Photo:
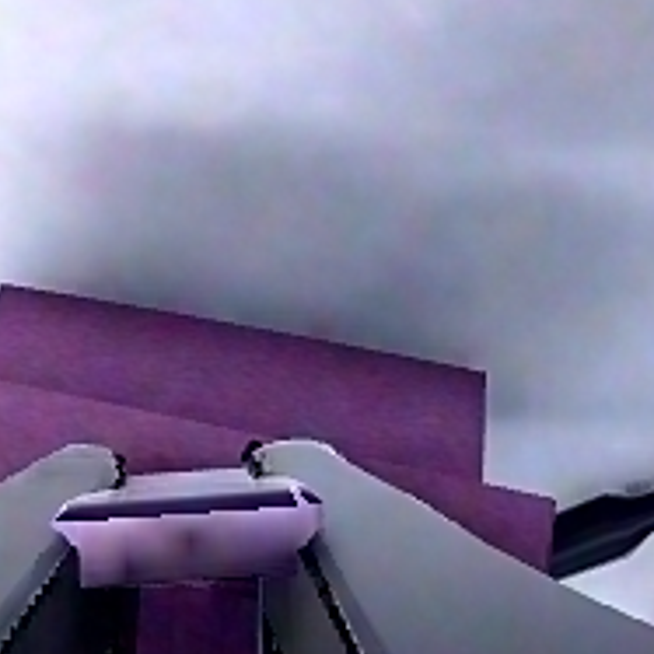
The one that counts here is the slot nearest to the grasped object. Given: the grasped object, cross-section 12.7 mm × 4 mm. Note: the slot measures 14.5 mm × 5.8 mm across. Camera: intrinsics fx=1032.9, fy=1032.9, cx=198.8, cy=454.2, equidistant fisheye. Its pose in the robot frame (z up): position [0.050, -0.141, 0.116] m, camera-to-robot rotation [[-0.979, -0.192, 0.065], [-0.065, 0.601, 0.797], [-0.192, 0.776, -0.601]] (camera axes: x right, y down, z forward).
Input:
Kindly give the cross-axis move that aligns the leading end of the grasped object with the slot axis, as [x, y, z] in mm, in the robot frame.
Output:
[-0.8, 0.8, 3.5]
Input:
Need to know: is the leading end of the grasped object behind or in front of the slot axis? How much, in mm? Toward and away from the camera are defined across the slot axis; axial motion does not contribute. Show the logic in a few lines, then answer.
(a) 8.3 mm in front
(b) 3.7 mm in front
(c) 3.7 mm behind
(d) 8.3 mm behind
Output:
Leading end at x=198, y=495, slot at x=198, y=553
Gap along the axis ≈ 3.8 mm
Pushed straight in, it lands at x=198, y=512
Its miss has a component of 40.9 px away from the viewer
Scale that way ≈ 11.1 px/mm
Offset = 40.9 / 11.1 = 3.7 mm
=> c
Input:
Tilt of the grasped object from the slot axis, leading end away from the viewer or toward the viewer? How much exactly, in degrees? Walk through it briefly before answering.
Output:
Leading end at x=198, y=495
30 mm back along its center line: x=191, y=524
If it were straight, that would be at x=202, y=290
The difference has a component of 211.1 px toward the viewer
At about 16.42 px/mm, that's 211.1 / 16.42 = 12.9 mm
Its rear end leans asin(12.9 / 30) = 25° that way, so its leading end points away from the viewer
=> away, 25°
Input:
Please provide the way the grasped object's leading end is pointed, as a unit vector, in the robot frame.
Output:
[0.06, 0.79, -0.61]
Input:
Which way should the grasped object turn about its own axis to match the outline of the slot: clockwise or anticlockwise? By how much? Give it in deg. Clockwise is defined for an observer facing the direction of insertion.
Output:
clockwise, 17°
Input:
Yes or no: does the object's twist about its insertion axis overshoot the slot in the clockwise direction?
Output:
No
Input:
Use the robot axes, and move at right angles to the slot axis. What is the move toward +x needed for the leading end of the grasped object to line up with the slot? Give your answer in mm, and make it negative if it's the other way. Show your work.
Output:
Move to the right ≈ 0.1 mm, along [-0.98, -0.05, -0.18]
Move away from the viewer ≈ -3.7 mm, along [0.18, -0.21, -0.96]
x: 0.1 × -0.98 + -3.7 × 0.18 = -0.8 mm
=> -0.8
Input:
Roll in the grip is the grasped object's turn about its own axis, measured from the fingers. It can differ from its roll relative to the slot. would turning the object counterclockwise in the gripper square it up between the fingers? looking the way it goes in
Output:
no
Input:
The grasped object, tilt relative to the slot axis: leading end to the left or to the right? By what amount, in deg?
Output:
right, 1°
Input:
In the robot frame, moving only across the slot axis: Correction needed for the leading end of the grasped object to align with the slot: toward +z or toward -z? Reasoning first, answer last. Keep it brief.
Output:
Move to the right ≈ 0.1 mm, along [-0.98, -0.05, -0.18]
Move away from the viewer ≈ -3.7 mm, along [0.18, -0.21, -0.96]
z: 0.1 × -0.18 + -3.7 × -0.96 = 3.5 mm
=> +z
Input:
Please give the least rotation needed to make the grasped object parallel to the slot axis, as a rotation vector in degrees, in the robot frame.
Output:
[25, 1, 4]
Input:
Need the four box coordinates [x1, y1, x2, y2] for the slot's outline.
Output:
[106, 503, 290, 604]
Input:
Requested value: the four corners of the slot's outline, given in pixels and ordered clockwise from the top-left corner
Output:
x=124, y=503, x=290, y=539, x=276, y=604, x=106, y=566
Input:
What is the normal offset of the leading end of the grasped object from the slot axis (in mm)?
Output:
3.7 mm
